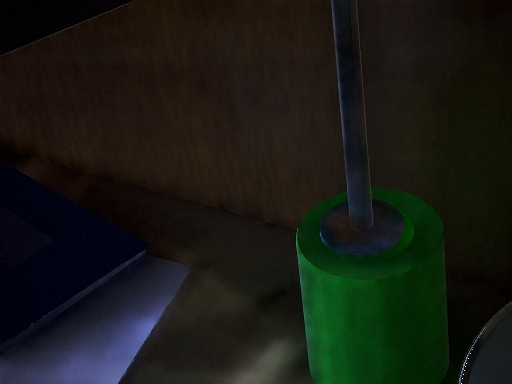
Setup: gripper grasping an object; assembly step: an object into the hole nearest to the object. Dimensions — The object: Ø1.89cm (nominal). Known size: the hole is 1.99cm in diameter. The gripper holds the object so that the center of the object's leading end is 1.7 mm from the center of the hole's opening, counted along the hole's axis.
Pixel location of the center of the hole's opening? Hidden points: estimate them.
(369, 232)
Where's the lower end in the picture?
(362, 231)
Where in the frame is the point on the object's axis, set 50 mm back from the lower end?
(347, 47)
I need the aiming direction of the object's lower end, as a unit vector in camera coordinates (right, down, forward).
[0.10, 0.77, 0.63]
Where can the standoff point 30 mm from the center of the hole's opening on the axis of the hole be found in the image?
(361, 124)
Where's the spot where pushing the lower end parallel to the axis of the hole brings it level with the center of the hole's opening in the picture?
(362, 236)
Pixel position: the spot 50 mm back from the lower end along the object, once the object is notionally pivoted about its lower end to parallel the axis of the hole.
(347, 43)
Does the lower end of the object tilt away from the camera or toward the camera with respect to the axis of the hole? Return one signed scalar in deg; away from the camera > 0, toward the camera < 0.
2
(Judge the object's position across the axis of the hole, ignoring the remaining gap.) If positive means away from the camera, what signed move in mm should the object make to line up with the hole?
+1 mm
